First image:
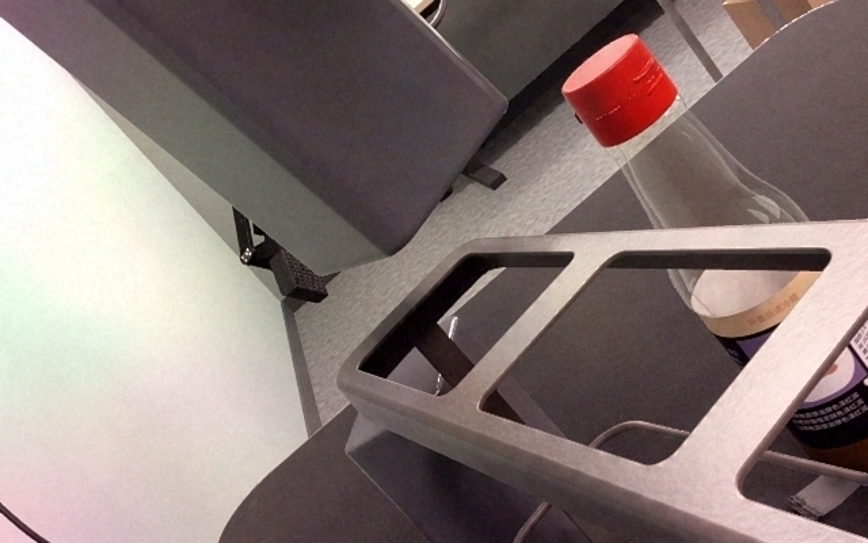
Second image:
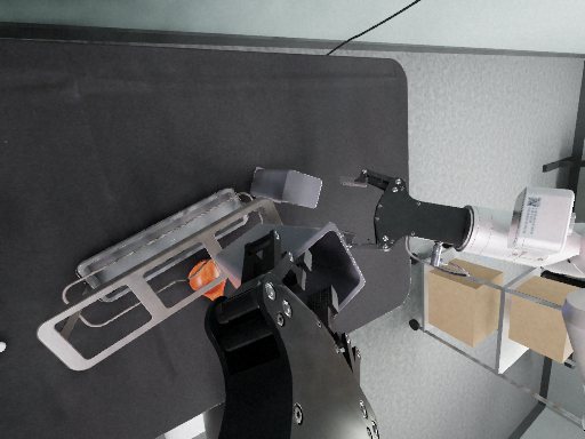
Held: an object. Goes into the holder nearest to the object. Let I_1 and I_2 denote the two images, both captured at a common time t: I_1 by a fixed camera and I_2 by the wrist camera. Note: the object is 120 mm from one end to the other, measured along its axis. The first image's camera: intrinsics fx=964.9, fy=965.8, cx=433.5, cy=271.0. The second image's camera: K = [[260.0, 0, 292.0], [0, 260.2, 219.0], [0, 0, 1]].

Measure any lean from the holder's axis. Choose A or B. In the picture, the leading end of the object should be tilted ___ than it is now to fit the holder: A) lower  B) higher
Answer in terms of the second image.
B

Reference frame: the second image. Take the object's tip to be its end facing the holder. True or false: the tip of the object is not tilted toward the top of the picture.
True

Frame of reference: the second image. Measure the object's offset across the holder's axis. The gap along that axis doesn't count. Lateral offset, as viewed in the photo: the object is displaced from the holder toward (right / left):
Left

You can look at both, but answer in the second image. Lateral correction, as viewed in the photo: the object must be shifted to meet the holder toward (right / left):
Right

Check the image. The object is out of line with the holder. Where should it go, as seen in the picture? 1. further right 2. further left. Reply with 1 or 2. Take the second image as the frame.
1

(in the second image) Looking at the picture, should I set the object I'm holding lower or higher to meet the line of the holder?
higher

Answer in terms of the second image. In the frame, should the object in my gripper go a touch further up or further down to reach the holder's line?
up

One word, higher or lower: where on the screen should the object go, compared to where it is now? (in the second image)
higher

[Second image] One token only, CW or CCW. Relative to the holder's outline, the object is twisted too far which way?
CCW

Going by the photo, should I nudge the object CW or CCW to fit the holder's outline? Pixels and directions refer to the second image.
Nudge it 4° CW.
